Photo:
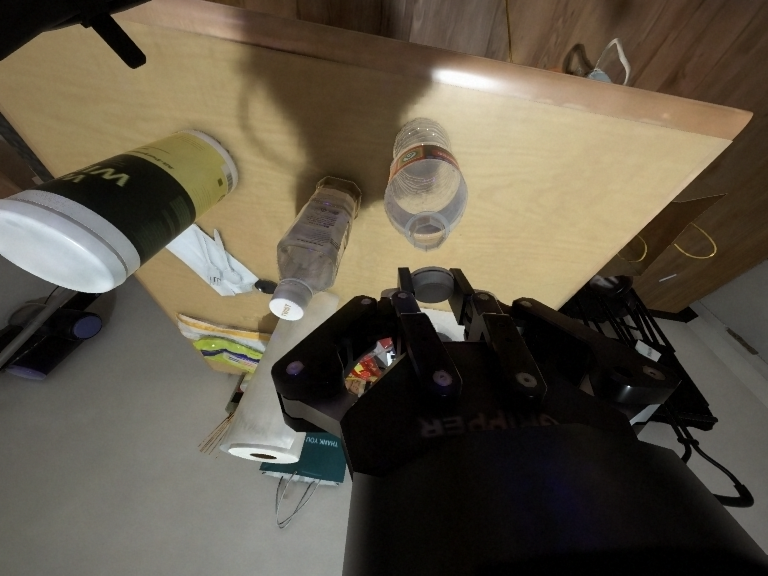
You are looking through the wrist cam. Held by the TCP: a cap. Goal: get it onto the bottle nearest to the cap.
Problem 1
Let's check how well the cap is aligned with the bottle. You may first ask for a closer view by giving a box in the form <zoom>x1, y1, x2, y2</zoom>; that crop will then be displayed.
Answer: <zoom>350, 190, 490, 330</zoom>
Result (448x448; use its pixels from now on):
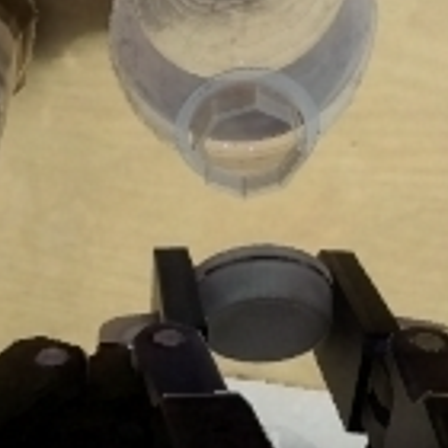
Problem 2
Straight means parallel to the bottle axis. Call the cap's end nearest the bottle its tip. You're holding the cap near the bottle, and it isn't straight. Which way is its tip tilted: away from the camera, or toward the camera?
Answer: toward
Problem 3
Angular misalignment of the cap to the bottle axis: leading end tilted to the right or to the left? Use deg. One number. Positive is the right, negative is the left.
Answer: -2
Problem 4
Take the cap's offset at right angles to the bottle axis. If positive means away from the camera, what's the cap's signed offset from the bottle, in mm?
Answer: +15.7 mm
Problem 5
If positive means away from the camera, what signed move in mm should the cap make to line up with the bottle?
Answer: -15.7 mm
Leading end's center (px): (256, 286)
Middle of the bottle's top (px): (249, 154)
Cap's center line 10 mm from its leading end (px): (261, 326)
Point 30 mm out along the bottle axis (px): (256, 245)
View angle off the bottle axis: 34°
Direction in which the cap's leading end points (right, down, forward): [0.02, -0.81, 0.59]
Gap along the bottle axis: 24.3 mm
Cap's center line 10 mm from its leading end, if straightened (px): (258, 321)
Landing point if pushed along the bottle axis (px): (251, 212)
